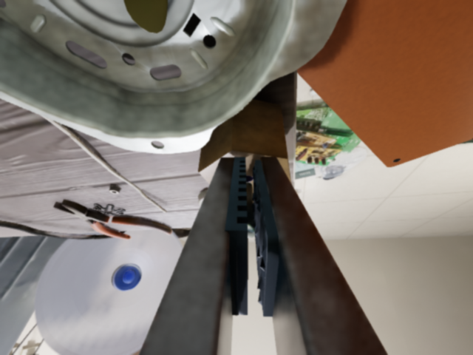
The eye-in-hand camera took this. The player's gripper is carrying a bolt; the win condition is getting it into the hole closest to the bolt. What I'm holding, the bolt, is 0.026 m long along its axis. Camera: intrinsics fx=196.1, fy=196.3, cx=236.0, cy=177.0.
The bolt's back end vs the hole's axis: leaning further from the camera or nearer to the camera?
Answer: nearer
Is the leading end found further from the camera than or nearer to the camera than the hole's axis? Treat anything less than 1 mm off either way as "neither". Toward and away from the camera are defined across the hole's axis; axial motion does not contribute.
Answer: neither
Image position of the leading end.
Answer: (247, 184)
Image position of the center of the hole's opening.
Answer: (246, 178)
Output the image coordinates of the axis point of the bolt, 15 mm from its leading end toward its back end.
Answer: (248, 210)
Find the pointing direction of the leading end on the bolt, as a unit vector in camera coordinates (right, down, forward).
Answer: [0.03, -0.66, 0.75]
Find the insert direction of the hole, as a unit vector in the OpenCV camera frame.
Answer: [0.02, -0.87, 0.50]
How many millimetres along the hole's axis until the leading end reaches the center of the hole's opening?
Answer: 3.0 mm
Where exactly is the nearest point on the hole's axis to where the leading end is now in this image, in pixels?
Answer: (246, 184)
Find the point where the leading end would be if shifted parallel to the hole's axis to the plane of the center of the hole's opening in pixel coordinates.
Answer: (247, 178)
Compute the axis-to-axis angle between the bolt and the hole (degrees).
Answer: 19
